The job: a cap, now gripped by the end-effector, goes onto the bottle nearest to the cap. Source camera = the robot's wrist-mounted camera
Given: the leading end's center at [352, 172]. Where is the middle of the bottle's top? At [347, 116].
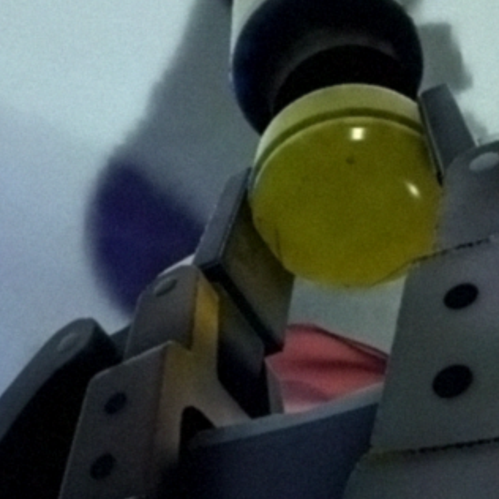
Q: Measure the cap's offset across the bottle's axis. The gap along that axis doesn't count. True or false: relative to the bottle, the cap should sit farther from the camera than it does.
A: False
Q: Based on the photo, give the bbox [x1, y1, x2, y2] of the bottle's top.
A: [272, 45, 419, 179]
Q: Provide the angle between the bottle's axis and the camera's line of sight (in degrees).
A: 27
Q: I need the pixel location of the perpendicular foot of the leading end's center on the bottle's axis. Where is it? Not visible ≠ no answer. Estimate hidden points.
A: [353, 133]
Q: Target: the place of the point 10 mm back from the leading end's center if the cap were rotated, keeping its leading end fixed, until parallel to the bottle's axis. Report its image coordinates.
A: [361, 198]
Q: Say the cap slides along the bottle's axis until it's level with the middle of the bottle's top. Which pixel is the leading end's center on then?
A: [345, 153]
